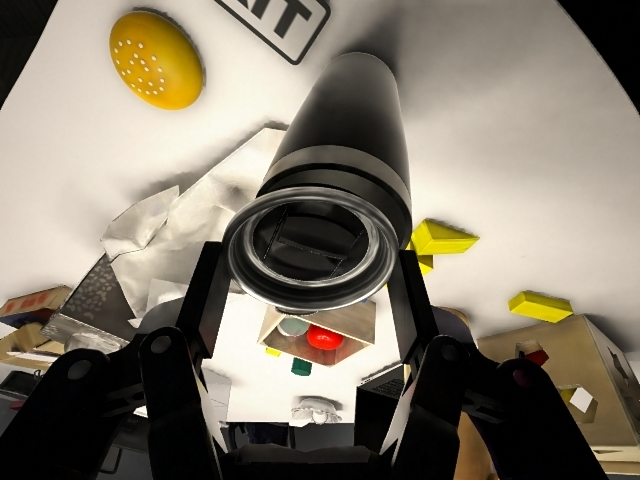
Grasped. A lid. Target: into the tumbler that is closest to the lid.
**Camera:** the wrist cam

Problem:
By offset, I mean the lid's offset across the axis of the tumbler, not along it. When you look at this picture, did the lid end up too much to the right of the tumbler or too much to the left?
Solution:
left
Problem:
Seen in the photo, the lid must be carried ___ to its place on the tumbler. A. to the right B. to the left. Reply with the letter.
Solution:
A
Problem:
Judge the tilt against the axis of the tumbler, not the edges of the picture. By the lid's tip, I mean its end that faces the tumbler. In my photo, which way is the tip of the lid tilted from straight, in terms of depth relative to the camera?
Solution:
Away from the camera
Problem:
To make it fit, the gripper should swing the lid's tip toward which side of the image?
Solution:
Right
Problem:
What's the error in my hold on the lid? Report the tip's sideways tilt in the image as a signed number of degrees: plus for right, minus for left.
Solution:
-9°
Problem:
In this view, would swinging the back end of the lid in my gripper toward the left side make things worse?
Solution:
No
